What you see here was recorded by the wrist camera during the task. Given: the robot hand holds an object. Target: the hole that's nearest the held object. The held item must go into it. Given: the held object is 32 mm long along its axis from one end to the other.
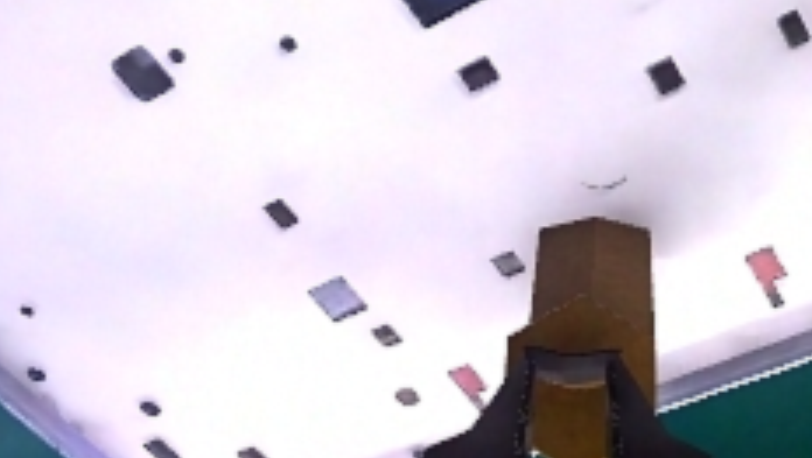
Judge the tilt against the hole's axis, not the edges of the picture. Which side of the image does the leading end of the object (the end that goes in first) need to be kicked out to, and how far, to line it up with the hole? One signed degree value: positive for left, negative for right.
-6°
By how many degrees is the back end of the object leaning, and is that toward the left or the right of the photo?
6°, toward the right.
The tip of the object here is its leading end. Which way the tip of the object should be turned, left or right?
It should be turned to the right.
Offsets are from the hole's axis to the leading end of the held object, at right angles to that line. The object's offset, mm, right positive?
-2 mm
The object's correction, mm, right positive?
2 mm
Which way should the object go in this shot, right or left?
It should go right.
